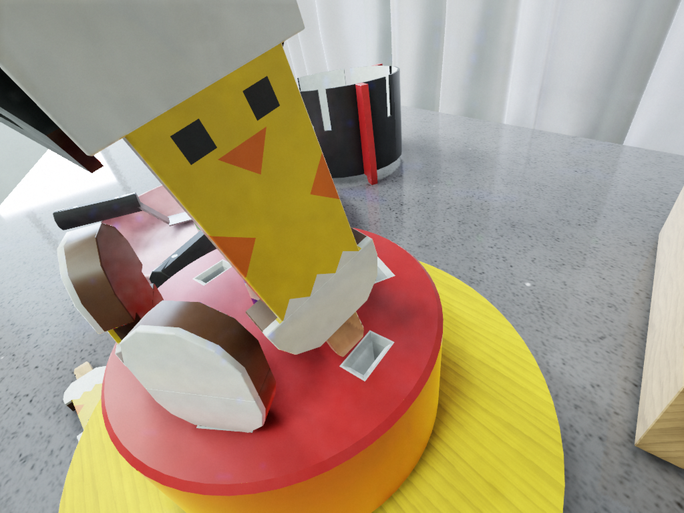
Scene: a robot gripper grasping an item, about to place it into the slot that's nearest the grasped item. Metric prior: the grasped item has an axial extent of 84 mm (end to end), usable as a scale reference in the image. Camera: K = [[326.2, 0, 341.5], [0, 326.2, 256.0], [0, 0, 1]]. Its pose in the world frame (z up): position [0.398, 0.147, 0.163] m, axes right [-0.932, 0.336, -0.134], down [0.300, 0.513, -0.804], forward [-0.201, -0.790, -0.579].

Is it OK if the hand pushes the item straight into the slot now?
No. Tilt the item's rear end 10° to the right and 12° away from the viewer, pivoting on its bottom. Turn it 12° anticlockwise, as seen from its rear end. Move the item 3.6 mm to the right and 0.8 mm away from the viewer. Then slide it straight in.
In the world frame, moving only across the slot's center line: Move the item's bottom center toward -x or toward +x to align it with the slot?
-x
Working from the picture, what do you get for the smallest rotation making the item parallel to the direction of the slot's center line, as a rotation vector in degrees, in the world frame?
[9, -13, 0]
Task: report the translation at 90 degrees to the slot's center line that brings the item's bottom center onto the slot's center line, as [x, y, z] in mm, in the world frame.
[-3.7, 0.2, 0.0]
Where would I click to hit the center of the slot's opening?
(367, 354)
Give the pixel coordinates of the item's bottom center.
(351, 345)
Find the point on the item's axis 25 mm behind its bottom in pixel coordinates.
(319, 289)
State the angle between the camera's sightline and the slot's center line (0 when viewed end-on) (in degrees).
38
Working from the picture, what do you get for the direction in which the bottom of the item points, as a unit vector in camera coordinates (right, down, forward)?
[0.28, 0.63, 0.72]
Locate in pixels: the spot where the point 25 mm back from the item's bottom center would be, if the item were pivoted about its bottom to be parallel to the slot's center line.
(337, 267)
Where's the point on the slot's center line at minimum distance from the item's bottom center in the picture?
(365, 340)
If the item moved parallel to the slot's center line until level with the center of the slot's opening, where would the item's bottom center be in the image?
(354, 358)
